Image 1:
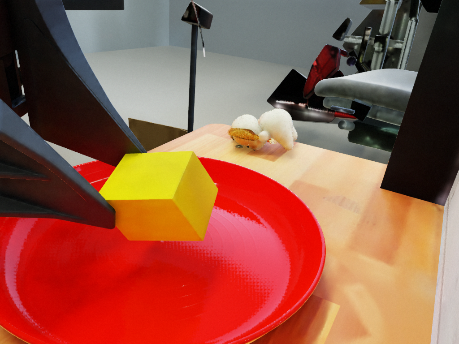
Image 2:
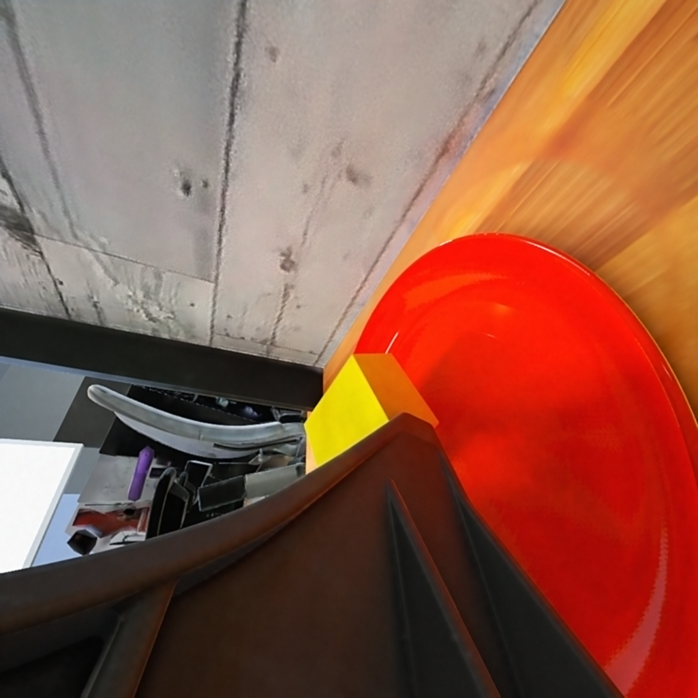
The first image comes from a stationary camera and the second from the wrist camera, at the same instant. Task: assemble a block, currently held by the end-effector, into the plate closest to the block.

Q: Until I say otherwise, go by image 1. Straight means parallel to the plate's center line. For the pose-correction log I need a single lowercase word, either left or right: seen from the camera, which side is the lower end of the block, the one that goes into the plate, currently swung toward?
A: right

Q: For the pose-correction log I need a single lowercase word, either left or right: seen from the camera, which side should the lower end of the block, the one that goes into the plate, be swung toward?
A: left

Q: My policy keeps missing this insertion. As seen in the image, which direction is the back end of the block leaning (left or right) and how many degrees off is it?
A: Left, 14 degrees

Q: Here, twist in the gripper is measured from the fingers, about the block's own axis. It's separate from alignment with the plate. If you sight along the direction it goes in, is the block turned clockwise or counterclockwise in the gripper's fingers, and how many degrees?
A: Counterclockwise, 6 degrees

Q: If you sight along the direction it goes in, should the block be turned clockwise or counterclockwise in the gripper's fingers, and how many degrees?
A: Clockwise, 6 degrees

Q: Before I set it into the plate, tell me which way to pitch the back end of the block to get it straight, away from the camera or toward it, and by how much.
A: Away from the camera by 7°

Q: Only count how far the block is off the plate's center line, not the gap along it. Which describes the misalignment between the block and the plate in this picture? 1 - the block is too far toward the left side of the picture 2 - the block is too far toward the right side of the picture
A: 2

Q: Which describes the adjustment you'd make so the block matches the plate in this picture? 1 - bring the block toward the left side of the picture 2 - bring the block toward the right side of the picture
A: 1

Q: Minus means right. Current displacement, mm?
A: -8 mm

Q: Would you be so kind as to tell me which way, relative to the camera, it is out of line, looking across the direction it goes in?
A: Toward the camera
